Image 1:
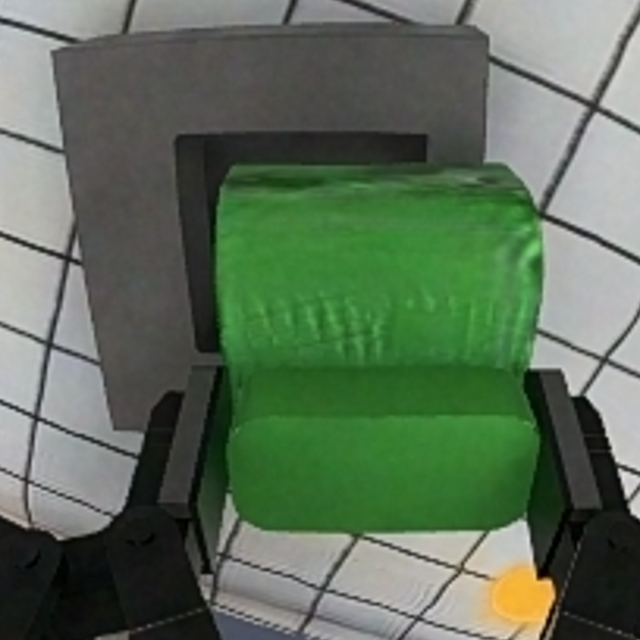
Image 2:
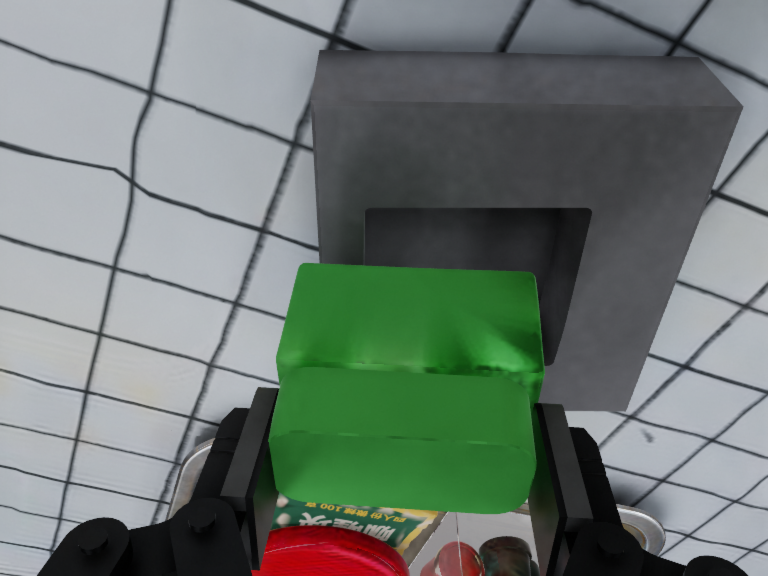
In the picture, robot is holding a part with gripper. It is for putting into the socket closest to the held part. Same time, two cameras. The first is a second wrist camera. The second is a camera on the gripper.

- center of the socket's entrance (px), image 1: (303, 251)
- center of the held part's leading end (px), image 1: (369, 287)
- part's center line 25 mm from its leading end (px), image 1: (373, 334)
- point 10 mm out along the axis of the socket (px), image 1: (299, 266)
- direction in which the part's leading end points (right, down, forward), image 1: [0.08, -0.49, 0.87]
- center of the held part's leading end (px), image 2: (412, 345)
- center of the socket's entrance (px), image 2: (468, 293)
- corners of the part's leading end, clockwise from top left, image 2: (299, 257), (537, 269), (506, 417), (312, 405)
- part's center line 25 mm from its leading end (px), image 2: (409, 411)
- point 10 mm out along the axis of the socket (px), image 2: (471, 314)
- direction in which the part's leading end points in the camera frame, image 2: [0.07, -0.66, 0.75]
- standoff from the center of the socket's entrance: 23 mm
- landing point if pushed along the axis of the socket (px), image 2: (410, 294)
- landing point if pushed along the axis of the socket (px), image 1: (372, 251)

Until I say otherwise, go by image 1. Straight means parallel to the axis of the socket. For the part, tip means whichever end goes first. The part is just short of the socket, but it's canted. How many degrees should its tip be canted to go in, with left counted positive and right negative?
-4°

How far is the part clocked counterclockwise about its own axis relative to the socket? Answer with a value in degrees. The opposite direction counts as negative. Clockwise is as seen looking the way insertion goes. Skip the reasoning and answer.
0

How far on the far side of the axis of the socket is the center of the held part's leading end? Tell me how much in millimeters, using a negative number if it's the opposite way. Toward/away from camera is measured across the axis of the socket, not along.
-4

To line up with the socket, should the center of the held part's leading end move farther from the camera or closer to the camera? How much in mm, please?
4 mm farther

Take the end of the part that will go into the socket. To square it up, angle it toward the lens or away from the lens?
Toward the lens

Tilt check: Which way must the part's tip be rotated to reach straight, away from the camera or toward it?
The tip must be rotated 2° toward the camera.
